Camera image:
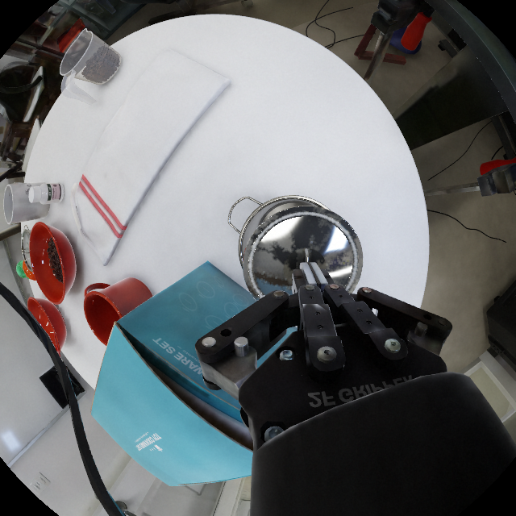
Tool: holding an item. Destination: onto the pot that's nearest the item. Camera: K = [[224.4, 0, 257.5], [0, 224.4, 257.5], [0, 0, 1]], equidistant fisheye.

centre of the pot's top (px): (292, 251)
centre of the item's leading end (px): (304, 266)
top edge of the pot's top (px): (293, 194)
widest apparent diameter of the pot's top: 110 px
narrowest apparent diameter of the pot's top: 106 px
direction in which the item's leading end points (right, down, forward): [0.06, -0.33, 0.94]
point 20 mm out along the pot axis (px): (291, 257)

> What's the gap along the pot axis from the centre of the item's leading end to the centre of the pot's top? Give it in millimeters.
Hard to tell when looking along the axis: about 6 to 27 mm. A look from the side would help.
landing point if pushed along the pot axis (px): (304, 262)

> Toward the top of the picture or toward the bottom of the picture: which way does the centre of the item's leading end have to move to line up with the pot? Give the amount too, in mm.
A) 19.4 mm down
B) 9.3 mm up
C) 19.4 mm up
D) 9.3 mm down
B

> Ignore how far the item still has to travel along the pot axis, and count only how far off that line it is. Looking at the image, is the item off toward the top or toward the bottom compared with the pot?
It's off toward the bottom of the image.

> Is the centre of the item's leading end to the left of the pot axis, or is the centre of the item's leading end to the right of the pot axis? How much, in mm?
right, 10.4 mm

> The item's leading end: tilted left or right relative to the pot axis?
left

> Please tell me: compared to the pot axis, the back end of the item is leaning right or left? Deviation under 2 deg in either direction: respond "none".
right

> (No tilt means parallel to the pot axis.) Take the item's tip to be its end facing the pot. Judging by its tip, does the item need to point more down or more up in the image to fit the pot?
down

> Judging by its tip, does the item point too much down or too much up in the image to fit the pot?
up
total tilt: 8 deg
